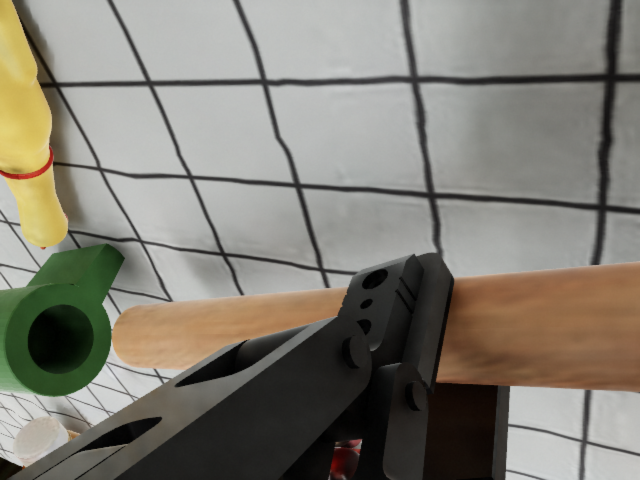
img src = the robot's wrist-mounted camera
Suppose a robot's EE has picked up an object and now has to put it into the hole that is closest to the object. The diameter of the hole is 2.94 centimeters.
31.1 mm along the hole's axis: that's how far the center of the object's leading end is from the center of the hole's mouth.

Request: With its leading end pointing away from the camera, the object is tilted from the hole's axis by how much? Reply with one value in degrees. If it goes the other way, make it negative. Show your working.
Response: Leading end at (140, 335)
50 mm back along its center line: (208, 334)
If it were straight, that would be at (220, 334)
The difference has a component of 11.2 px nearer to the camera
At about 2.1 px/mm, that's 11.2 / 2.1 = 5.3 mm
Its rear end leans asin(5.3 / 50) = 6° that way, so its leading end points further from the camera
=> 6
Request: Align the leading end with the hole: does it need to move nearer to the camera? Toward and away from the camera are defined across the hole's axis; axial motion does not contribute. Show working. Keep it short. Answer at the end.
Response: Leading end at (140, 335), hole at (62, 338)
Gap along the axis ≈ 31.1 mm
Pushed straight in, it lands at (99, 336)
Its miss has a component of 36.9 px further from the camera
Scale that way ≈ 2.13 px/mm
Offset = 36.9 / 2.13 = 17.3 mm
=> Yes
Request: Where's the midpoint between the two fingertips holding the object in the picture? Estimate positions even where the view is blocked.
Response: (434, 337)
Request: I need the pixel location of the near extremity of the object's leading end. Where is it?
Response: (110, 336)
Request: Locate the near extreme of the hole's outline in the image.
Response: (27, 339)
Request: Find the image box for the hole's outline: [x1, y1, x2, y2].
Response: [27, 304, 93, 374]
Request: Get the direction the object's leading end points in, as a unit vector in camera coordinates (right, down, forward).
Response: [-0.71, 0.12, 0.70]
